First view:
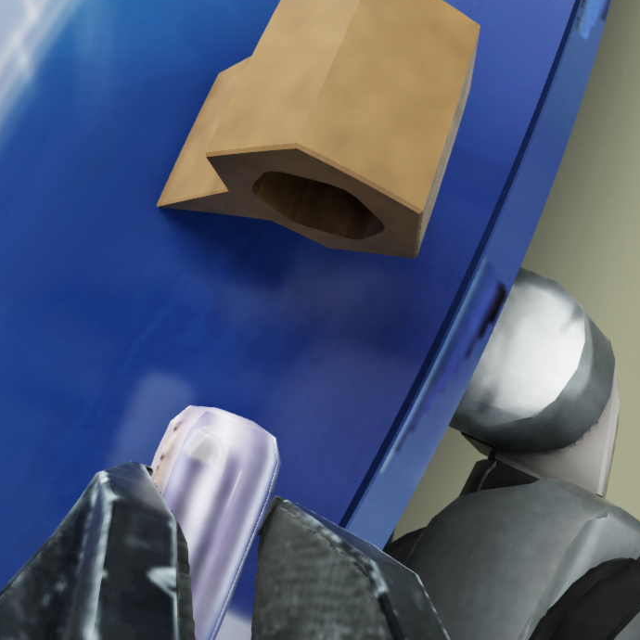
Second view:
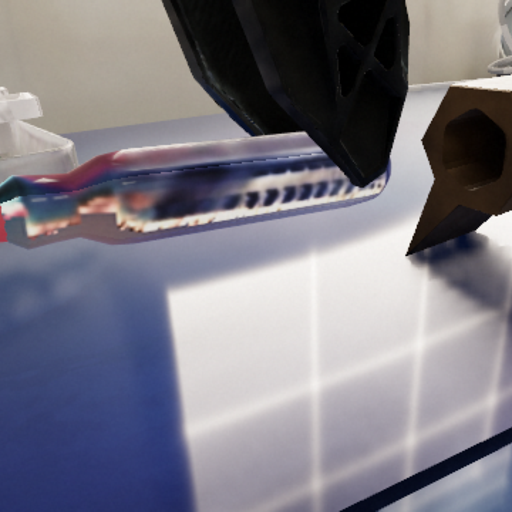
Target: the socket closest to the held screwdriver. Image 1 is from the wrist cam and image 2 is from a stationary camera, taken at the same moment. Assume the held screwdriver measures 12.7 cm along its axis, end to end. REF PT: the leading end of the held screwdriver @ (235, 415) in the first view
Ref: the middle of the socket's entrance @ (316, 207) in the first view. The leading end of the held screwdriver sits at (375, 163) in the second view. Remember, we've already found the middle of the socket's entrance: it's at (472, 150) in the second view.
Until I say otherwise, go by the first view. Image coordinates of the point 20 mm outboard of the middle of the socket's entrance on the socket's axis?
(269, 327)
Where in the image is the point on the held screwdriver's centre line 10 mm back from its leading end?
(210, 481)
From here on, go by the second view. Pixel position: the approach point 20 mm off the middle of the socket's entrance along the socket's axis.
(419, 164)
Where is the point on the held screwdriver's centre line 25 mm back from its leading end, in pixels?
(285, 176)
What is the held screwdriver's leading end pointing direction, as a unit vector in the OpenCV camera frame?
[0.83, -0.20, 0.52]
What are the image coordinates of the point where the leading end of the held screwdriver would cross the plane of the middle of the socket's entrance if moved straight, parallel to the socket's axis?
(470, 140)
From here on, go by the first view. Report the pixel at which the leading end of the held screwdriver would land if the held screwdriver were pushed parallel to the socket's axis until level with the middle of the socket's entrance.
(317, 201)
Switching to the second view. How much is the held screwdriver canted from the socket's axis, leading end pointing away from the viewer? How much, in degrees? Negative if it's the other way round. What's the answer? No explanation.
1
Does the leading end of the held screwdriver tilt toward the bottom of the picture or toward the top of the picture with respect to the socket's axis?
Down
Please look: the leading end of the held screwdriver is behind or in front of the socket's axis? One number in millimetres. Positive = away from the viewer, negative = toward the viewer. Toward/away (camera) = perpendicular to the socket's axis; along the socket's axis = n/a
-0.2
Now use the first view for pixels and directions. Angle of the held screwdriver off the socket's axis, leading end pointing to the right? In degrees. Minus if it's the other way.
0
